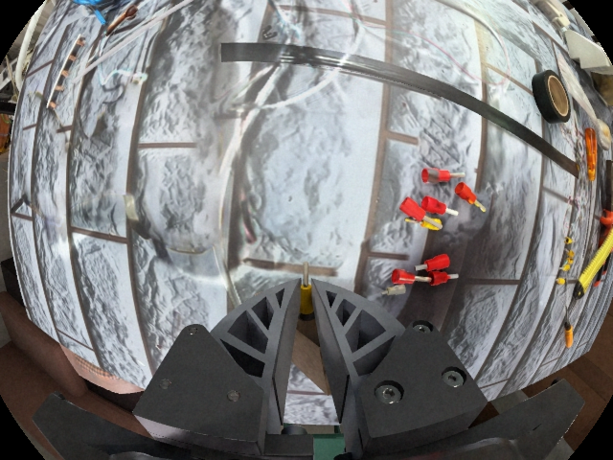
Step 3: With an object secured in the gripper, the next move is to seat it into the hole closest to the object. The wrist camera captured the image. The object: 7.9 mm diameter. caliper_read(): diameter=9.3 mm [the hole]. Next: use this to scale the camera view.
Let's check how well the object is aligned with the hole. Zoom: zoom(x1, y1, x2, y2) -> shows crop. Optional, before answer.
zoom(260, 250, 360, 350)
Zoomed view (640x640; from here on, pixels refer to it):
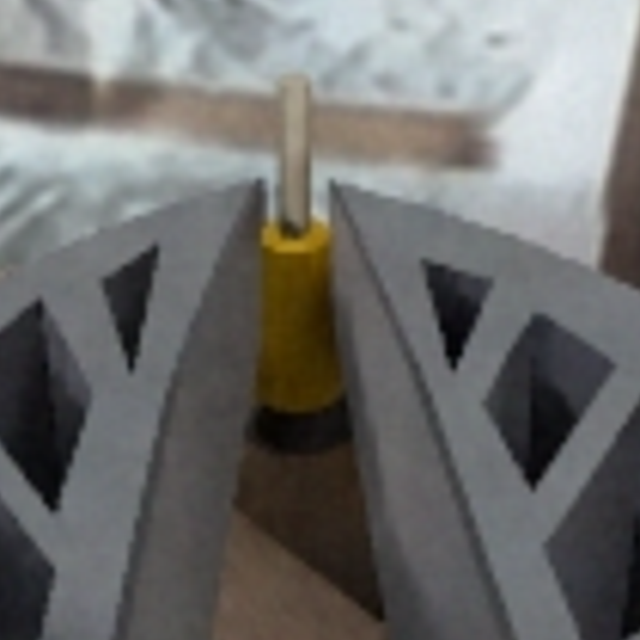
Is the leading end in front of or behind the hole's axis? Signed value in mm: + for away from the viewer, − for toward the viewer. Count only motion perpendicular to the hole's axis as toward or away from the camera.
0.5
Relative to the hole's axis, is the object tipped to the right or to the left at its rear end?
right
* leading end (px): (297, 385)
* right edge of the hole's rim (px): (366, 406)
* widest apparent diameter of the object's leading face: 97 px
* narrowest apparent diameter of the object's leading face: 55 px
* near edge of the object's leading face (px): (302, 413)
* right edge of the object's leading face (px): (345, 381)
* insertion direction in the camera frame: [0.16, 0.97, 0.20]
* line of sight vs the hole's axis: 58°
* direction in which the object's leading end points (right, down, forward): [0.02, 0.96, 0.27]
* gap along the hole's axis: 2.9 mm
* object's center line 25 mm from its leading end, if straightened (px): (245, 103)
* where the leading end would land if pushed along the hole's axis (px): (303, 415)
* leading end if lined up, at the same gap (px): (304, 387)
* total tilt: 9°
